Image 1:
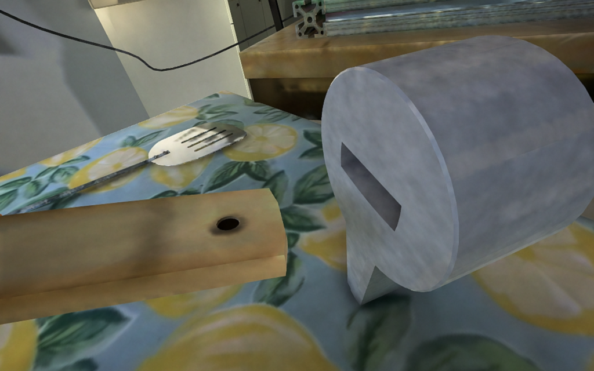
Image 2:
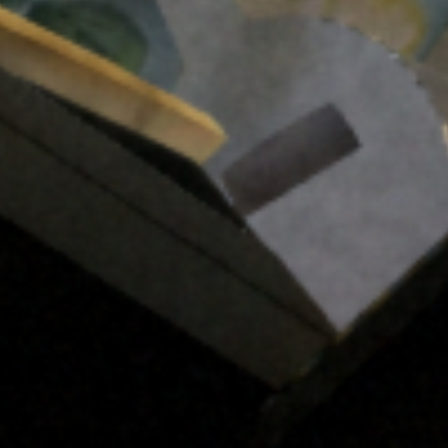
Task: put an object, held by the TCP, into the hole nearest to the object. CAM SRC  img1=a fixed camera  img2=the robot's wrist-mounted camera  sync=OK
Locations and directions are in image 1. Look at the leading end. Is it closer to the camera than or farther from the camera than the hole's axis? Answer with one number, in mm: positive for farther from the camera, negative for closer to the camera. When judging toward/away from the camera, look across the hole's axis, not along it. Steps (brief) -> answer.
Image 1: leading end at (283, 224), hole at (365, 183)
Image 2: leading end at (177, 166), hole at (285, 159)
Let g be the gap along the axis, d the offset away from image 1's camera, and s the offset downward in image 1
s ≈ 3.0 mm
In image 1 it looks 21.6 mm out along the axis: 0.91 g + 0.42 d - 0.01 s = 21.6
In image 2 it looks 10.0 mm across the axis (down is positive): -0.98 d + 0.2 s = 10.0
Solving: g = 28.2 mm, d = -9.6 mm
=> -9.6
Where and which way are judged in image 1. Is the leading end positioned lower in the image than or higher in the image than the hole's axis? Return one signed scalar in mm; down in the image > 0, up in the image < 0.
3.0
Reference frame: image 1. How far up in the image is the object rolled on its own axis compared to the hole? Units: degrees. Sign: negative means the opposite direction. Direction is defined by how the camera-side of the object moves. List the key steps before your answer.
Across its leading end, its midline runs from (283, 213) to (283, 234)
Matched to the hole, that would run from (283, 215) to (283, 232)
So it's rolled about 11° up in the image
=> 11
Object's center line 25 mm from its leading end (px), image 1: (174, 239)
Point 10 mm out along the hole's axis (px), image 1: (335, 194)
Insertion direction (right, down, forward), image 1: [0.93, -0.31, 0.19]
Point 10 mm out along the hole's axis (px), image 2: (254, 146)
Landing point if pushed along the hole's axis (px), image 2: (267, 202)
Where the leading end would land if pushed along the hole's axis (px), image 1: (384, 188)
